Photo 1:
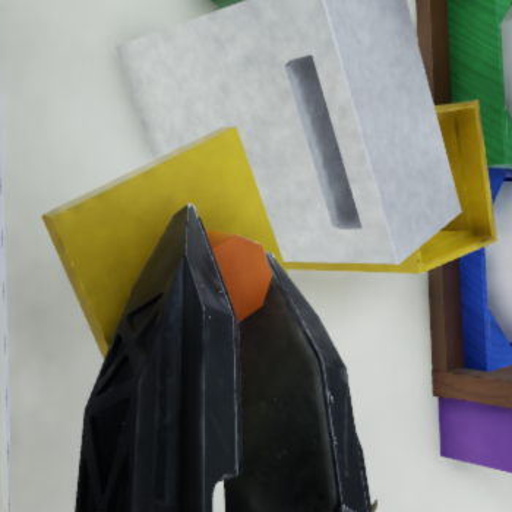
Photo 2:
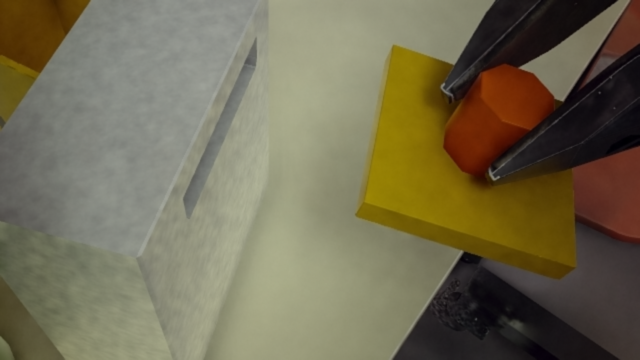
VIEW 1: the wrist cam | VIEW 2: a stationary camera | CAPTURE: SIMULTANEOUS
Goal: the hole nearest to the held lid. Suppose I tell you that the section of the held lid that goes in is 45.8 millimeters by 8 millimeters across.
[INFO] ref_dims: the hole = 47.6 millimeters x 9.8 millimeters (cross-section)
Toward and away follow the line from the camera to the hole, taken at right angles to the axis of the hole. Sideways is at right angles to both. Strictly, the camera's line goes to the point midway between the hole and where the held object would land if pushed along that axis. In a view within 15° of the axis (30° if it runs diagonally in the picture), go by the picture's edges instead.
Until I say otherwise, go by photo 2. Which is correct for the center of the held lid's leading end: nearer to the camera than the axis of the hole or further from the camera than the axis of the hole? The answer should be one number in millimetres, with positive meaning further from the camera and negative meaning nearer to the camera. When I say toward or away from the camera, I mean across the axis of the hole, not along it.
+2.2

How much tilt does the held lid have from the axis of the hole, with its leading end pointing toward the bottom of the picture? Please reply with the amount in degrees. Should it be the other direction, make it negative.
-4

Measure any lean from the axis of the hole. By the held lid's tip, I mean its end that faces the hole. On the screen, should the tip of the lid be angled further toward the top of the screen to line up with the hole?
No

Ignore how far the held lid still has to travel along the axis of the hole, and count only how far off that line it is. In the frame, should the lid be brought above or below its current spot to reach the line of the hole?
Below

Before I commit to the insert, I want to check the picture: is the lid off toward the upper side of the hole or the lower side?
It's off toward the upper side in the picture.

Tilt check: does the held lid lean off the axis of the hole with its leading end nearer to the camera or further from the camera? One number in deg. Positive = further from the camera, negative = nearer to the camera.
-10

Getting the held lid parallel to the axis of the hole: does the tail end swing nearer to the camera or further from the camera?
nearer

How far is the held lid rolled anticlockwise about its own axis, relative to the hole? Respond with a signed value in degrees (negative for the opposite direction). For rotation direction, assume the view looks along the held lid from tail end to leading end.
-1

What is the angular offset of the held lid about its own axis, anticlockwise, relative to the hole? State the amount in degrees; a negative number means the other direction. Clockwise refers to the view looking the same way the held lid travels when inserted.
-1
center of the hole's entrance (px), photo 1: [323, 145]
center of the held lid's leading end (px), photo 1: [259, 218]
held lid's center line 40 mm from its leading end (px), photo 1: [113, 304]
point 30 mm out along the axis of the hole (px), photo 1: [248, 186]
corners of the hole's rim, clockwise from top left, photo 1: [283, 61], [311, 54], [362, 228], [333, 229]
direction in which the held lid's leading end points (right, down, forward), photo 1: [0.76, -0.41, 0.50]
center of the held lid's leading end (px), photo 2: [374, 126]
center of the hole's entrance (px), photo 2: [224, 123]
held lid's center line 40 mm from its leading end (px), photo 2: [540, 180]
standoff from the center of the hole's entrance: 32.4 mm
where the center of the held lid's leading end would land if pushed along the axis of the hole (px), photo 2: [234, 92]
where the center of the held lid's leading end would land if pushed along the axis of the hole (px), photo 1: [339, 170]

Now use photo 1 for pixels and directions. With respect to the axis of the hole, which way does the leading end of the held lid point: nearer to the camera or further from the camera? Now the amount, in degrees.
nearer, 11°

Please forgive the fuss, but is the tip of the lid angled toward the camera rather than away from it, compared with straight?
Yes
